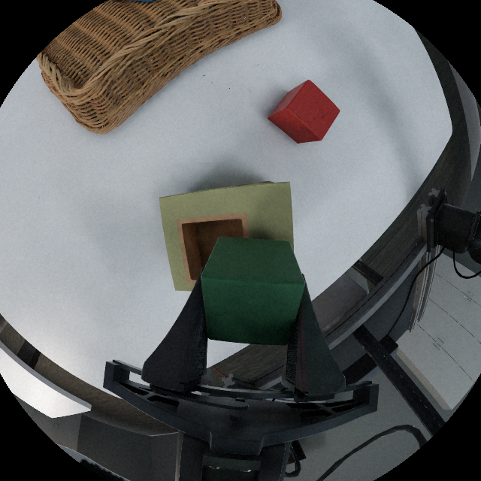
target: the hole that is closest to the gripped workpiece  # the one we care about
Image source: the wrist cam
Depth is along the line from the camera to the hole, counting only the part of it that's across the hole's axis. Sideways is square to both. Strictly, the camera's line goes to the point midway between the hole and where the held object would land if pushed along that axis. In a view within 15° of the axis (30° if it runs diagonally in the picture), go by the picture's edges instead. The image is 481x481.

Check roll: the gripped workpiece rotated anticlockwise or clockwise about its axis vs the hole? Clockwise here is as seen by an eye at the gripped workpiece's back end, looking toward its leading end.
Clockwise

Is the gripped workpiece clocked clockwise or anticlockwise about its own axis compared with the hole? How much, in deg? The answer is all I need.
9 degrees clockwise

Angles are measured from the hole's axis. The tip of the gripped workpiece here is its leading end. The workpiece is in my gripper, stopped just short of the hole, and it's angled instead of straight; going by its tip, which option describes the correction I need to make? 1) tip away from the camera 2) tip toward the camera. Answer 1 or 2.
1

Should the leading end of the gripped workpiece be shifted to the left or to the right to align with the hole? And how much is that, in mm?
32 mm left

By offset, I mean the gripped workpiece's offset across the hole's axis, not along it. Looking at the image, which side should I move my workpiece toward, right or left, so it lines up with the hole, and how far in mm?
Left, 32 mm

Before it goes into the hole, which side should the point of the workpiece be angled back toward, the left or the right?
It should be angled back toward the right.

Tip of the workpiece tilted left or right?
Left

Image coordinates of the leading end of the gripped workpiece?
(252, 268)

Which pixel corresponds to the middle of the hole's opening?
(213, 251)

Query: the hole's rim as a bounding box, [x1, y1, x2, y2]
[181, 218, 247, 280]

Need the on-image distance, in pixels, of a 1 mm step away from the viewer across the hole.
1.1

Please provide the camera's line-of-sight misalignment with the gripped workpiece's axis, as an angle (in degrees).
32

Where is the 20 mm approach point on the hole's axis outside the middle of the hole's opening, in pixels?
(205, 259)

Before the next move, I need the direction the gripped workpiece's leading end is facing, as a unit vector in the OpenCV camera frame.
[0.09, -0.39, 0.91]

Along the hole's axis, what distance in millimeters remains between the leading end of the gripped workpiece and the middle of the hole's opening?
11 mm

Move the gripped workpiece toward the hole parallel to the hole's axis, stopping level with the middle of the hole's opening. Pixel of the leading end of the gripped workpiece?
(253, 263)
